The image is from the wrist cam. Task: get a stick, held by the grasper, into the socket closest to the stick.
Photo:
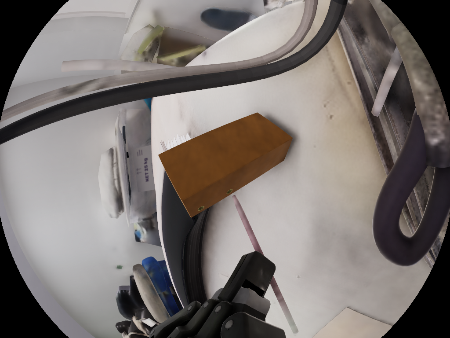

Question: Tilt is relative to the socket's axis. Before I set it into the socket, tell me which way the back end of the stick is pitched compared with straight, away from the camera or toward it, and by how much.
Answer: Away from the camera by 3.4°
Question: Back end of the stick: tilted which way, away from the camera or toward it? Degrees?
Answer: Away from the camera, 3.4°
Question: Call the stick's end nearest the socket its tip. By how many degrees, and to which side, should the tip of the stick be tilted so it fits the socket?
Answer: 14.2° to the left
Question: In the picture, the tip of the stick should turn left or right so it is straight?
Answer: left
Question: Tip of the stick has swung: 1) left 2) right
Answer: 2
